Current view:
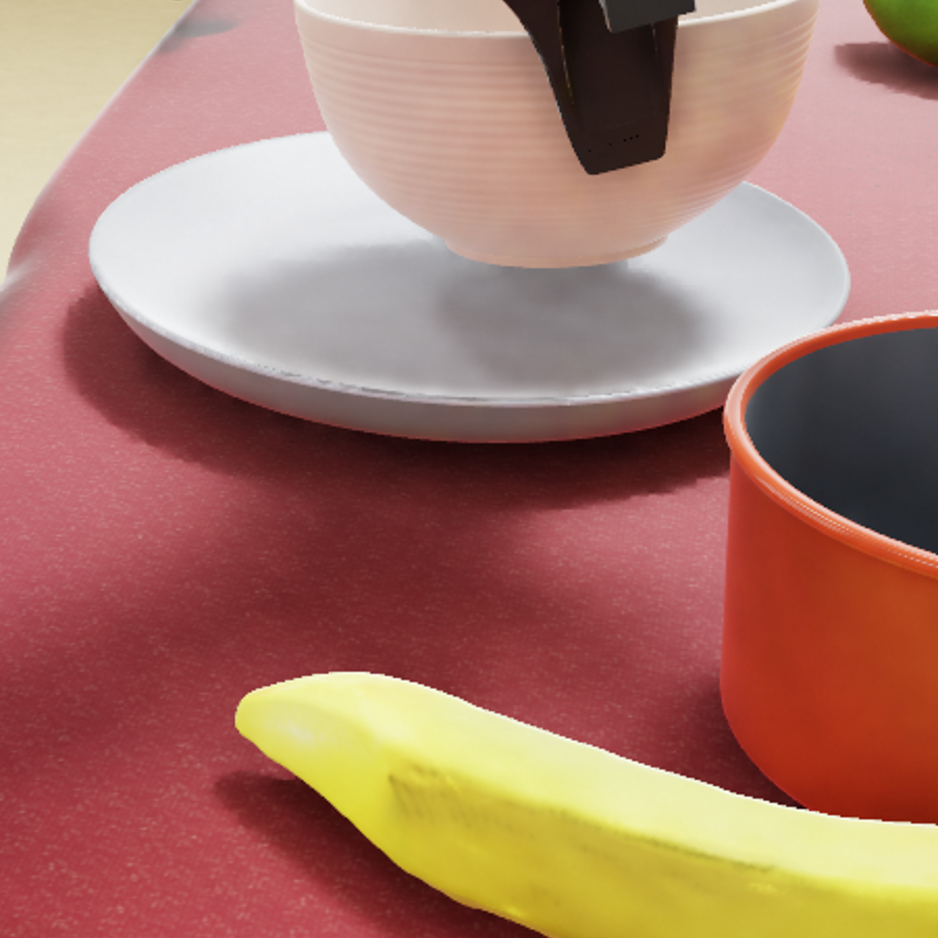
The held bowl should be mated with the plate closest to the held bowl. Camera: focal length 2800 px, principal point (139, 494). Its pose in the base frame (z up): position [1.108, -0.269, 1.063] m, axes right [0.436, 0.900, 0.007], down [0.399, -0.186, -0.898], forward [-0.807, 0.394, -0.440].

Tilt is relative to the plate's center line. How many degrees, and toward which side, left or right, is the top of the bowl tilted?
6 degrees, left
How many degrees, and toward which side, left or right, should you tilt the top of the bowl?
6 degrees, right
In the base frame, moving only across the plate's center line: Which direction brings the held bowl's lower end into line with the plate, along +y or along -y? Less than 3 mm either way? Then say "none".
-y
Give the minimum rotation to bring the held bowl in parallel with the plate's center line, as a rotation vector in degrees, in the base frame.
[-2, 8, 0]
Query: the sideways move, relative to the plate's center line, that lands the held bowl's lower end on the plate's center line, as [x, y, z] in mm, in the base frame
[-15.0, -21.8, 0.0]
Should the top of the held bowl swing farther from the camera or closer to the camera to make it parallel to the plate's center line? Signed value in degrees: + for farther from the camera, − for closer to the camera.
-6
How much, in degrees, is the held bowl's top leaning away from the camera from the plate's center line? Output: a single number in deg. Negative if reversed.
6
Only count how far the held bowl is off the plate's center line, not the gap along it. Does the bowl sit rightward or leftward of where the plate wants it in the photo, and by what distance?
Rightward, 26 mm
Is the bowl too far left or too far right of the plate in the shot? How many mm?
Right, 26 mm
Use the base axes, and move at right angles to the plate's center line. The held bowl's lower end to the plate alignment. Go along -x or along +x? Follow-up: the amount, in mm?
-x, 15 mm
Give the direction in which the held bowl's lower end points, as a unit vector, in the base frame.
[0.14, 0.03, -0.99]
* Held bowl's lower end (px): (556, 239)
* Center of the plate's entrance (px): (464, 247)
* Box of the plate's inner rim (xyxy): [100, 129, 837, 396]
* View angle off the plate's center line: 69°
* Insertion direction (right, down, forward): [-0.01, 0.90, 0.44]
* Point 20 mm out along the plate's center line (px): (468, 182)
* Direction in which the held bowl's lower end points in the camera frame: [0.08, 0.94, 0.34]
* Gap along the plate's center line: 4 mm
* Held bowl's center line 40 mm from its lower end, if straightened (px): (567, 107)
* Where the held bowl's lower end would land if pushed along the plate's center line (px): (555, 252)
